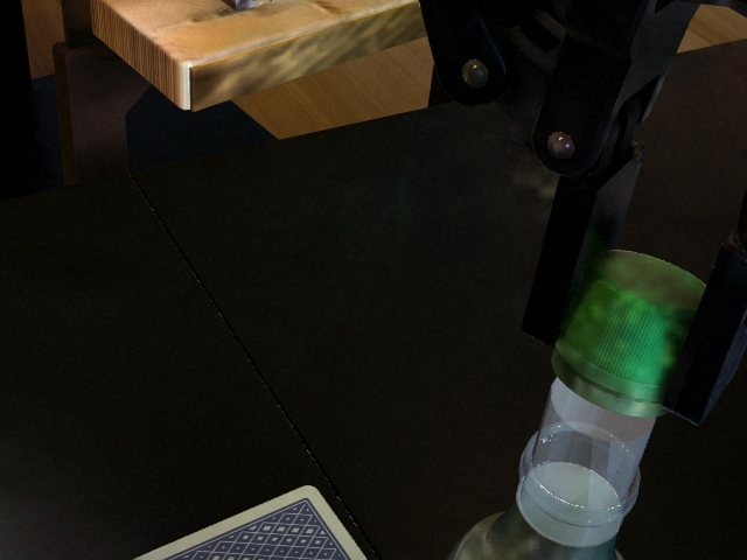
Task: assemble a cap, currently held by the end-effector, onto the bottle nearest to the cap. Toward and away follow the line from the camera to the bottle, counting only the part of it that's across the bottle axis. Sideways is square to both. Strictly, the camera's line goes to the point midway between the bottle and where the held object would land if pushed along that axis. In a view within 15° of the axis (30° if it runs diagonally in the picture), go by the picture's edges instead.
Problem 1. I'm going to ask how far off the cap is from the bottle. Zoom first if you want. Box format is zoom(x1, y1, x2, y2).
zoom(480, 260, 710, 490)
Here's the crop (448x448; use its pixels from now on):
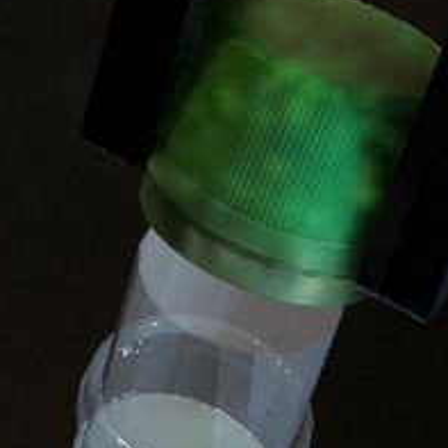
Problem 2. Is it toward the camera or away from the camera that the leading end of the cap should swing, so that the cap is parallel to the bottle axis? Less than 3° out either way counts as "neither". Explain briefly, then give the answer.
If it were straight, the cap would be seen about 48° from end-on
It's seen about 63° from end-on
Its tail end leans 63 - 48 = 15° away from the camera, so its leading end points toward the camera
=> Away
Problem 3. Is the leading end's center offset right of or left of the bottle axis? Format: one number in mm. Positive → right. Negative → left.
+0.5
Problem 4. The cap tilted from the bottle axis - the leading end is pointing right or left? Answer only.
Left
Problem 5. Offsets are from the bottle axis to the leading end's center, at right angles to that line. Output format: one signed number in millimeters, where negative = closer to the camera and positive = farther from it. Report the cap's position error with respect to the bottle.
1.2
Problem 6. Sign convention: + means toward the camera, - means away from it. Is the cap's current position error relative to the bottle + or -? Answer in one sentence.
The error is -.
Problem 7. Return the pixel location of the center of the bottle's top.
(240, 275)
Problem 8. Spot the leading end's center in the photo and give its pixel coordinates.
(259, 234)
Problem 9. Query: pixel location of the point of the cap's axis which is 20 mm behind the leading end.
(330, 60)
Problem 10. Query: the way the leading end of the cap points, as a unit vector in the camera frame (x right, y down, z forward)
[-0.24, 0.87, 0.44]
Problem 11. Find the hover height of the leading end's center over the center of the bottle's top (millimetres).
5.0 mm
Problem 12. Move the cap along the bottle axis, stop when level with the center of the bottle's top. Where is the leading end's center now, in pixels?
(247, 269)
